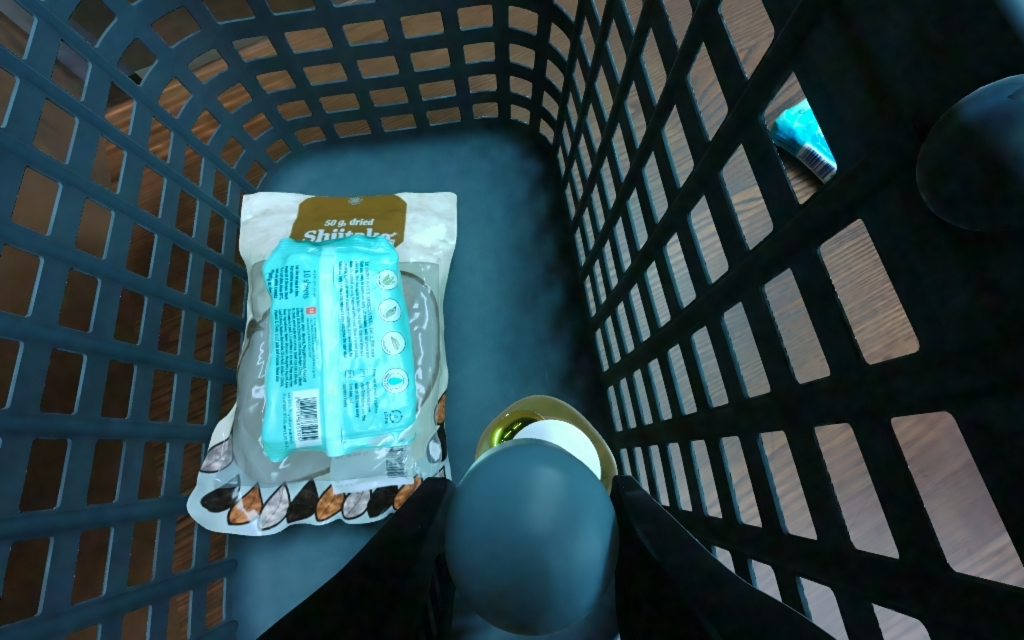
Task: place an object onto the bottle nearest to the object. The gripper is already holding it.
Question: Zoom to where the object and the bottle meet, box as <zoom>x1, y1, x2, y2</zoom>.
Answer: <zoom>360, 290, 710, 640</zoom>
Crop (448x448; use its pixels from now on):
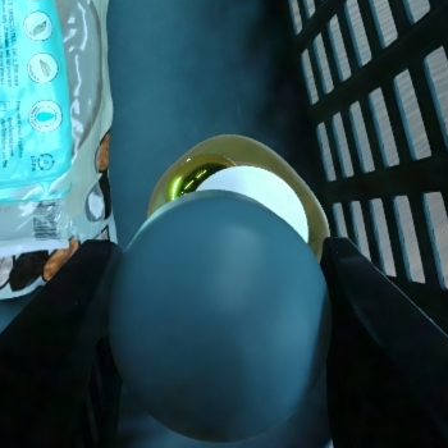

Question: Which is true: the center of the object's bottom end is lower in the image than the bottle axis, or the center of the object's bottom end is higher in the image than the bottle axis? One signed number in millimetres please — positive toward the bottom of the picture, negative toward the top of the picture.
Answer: 9.2

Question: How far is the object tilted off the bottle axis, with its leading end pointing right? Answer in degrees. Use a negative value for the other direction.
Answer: -2

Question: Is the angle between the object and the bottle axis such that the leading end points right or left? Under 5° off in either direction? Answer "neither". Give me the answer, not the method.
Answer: neither

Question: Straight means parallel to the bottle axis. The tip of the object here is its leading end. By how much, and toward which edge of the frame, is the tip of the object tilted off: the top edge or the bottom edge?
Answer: 5° toward the top edge

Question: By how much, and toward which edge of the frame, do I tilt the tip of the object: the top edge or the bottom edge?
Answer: 5° toward the bottom edge
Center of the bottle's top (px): (244, 230)
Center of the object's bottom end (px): (214, 285)
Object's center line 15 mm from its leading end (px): (218, 305)
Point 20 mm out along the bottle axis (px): (249, 232)
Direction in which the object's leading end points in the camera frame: [0.00, 0.23, 0.97]
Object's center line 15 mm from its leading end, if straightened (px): (214, 297)
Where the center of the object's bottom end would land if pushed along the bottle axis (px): (215, 275)
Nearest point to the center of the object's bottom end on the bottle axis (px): (249, 232)
